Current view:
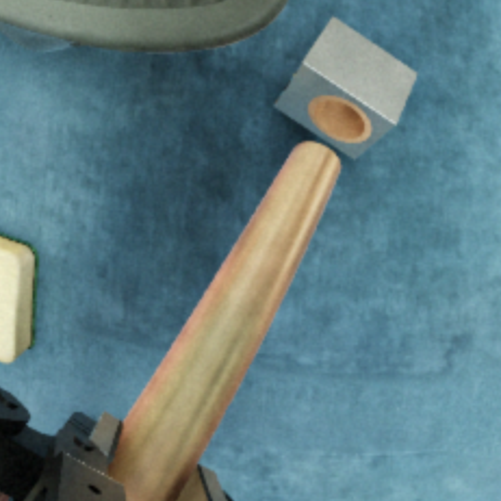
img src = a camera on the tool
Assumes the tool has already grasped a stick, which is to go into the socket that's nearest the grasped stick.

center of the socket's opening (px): (339, 120)
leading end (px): (316, 160)
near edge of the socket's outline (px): (347, 105)
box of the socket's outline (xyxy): [314, 100, 365, 138]
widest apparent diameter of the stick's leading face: 52 px
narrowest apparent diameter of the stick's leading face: 35 px
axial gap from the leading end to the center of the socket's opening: 29.1 mm
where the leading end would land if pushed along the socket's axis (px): (341, 115)
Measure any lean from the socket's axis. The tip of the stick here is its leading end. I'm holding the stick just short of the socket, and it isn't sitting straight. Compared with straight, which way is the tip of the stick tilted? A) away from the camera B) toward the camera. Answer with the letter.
A
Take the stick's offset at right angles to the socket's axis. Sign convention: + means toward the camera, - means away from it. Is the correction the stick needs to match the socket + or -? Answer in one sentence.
The correction is -.
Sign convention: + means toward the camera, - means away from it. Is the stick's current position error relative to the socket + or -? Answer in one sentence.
The error is +.
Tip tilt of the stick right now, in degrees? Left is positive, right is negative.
+2°
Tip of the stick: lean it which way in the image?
Right
